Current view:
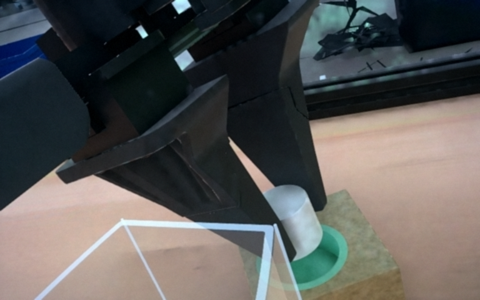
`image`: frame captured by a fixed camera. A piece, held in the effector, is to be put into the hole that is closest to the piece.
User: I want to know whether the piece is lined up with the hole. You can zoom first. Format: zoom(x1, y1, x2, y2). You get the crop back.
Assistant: zoom(190, 130, 360, 300)
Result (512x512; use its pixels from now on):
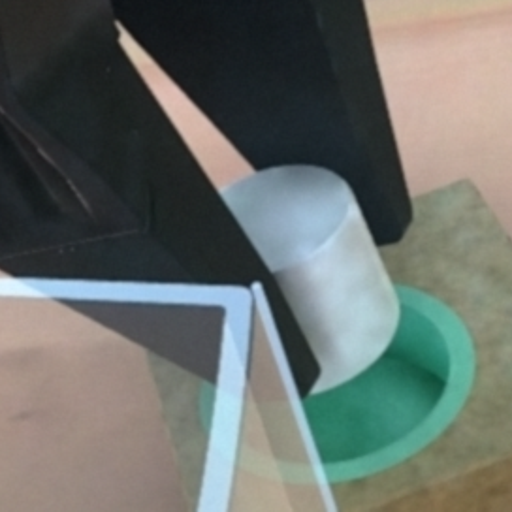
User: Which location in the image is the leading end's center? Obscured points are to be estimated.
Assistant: (310, 332)
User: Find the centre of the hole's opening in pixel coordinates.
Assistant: (334, 375)
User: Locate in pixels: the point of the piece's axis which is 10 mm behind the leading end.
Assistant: (285, 271)
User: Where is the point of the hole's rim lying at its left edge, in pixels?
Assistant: (223, 409)
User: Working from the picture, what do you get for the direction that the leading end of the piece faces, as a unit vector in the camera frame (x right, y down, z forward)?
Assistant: [0.36, 0.82, 0.44]
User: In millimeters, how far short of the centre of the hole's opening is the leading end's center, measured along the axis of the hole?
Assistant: 3.9 mm
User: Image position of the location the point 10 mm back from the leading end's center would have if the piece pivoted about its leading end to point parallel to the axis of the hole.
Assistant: (291, 271)
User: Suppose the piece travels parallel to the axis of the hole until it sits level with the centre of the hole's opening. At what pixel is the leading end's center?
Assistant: (318, 355)
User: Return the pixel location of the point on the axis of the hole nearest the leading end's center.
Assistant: (326, 352)
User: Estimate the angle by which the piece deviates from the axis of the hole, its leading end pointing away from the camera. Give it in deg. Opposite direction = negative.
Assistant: -3
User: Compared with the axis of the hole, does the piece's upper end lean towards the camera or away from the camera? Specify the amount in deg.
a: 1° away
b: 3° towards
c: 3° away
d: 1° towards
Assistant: c
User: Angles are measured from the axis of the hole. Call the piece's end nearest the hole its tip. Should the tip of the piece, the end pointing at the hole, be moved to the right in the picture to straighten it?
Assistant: No
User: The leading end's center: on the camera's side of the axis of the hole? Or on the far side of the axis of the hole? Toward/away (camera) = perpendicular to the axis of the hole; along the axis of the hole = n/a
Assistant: far side
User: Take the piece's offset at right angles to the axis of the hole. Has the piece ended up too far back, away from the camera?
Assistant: Yes
